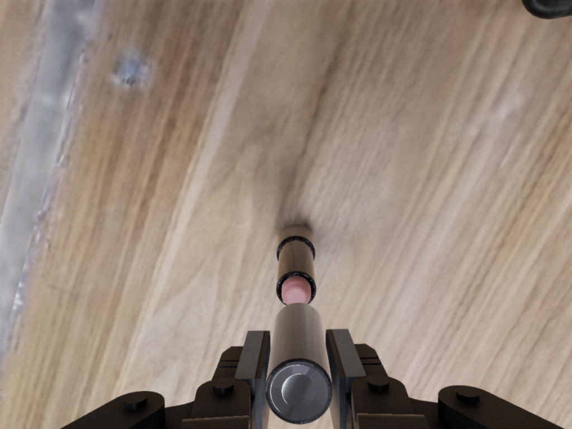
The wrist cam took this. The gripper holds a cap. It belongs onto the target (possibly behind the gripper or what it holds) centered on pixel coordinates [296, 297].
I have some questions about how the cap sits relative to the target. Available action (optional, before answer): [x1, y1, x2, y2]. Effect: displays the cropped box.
[260, 240, 390, 370]
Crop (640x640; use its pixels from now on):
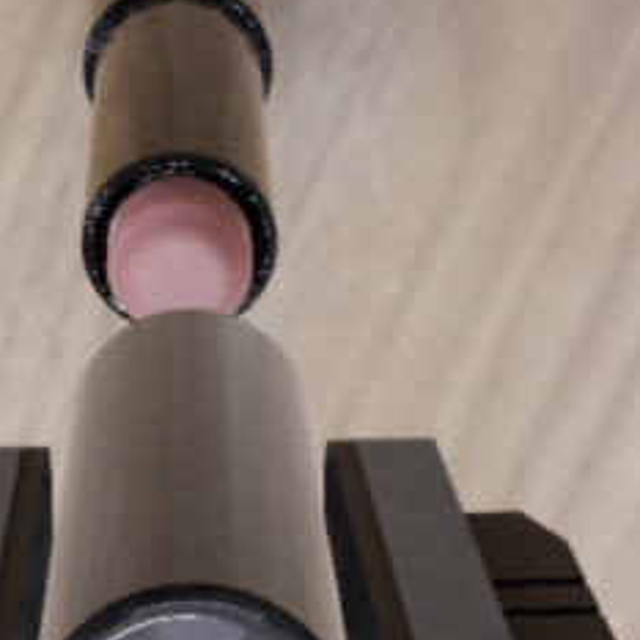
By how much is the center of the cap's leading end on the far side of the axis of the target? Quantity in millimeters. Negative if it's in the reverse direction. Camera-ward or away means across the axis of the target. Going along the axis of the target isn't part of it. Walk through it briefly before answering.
Leading end at (190, 427), target at (179, 283)
Gap along the axis ≈ 5.1 mm
Pushed straight on, it lands at (190, 395)
Its miss has a component of 112.6 px away from the camera
Scale that way ≈ 11.63 px/mm
Offset = 112.6 / 11.63 = 9.7 mm
Final answer: 9.7
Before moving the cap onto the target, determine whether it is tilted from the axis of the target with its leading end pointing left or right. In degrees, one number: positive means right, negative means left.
0
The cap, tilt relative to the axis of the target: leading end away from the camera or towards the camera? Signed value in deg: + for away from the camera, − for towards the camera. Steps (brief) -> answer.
If it were straight, the cap would be seen about 28° from end-on
It's seen about 18° from end-on
Its tail end leans 28 - 18 = 10° towards the camera, so its leading end points away from the camera
Final answer: 10
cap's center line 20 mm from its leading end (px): (191, 517)
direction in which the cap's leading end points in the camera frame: [0.02, -0.08, 1.00]
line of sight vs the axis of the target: 25 degrees
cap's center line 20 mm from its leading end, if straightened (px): (193, 569)
